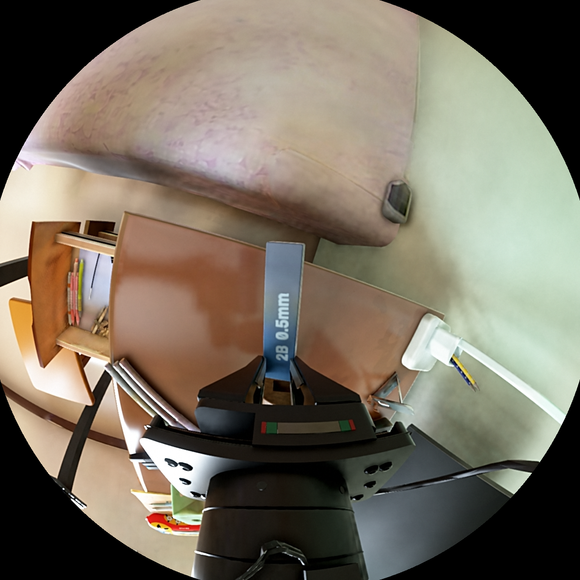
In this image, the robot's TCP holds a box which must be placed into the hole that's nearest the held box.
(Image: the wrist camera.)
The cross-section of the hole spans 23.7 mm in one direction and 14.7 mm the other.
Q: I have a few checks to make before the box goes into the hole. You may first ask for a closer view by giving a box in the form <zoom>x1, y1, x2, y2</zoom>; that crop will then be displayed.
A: <zoom>200, 280, 360, 440</zoom>
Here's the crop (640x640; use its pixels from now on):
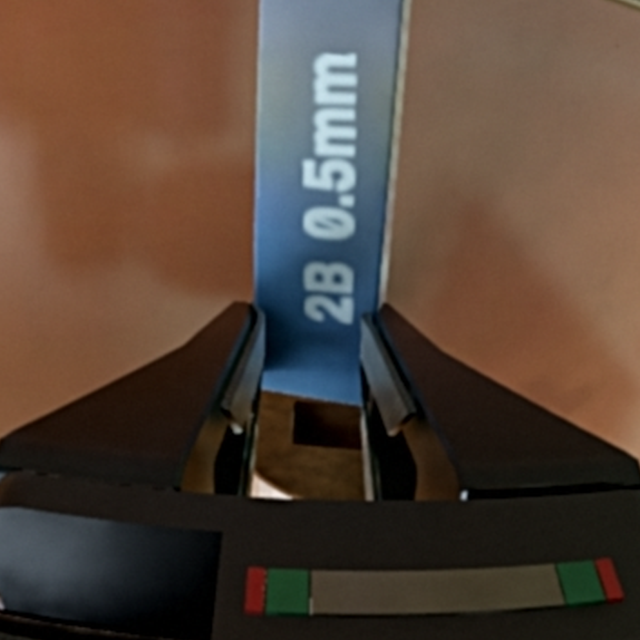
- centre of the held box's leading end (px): (317, 377)
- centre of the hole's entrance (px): (346, 426)
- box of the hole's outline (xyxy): [287, 400, 401, 452]
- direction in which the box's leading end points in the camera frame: [-0.06, 0.96, 0.27]
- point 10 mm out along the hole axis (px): (349, 391)
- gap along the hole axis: 16.4 mm
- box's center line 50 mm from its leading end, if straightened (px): (333, 151)
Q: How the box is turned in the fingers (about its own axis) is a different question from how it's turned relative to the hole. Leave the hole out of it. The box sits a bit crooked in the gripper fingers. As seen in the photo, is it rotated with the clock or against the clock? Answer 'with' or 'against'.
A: with
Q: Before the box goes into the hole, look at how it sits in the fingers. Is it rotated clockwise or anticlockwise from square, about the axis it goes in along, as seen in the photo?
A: It's rotated clockwise from square.
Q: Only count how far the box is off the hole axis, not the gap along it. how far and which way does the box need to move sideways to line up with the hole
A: 6.7 mm right
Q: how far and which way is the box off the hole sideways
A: 6.7 mm left
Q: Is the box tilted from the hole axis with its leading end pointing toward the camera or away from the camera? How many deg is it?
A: away, 1 deg
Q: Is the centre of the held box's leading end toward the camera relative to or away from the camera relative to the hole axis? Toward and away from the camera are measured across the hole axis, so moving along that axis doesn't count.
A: toward
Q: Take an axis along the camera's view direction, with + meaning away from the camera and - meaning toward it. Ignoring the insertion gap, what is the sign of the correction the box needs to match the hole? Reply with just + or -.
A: +
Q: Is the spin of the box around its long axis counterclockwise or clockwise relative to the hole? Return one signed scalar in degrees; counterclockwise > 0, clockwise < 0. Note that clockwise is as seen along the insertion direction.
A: -8
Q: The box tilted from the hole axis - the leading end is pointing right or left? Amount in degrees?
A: right, 1 deg
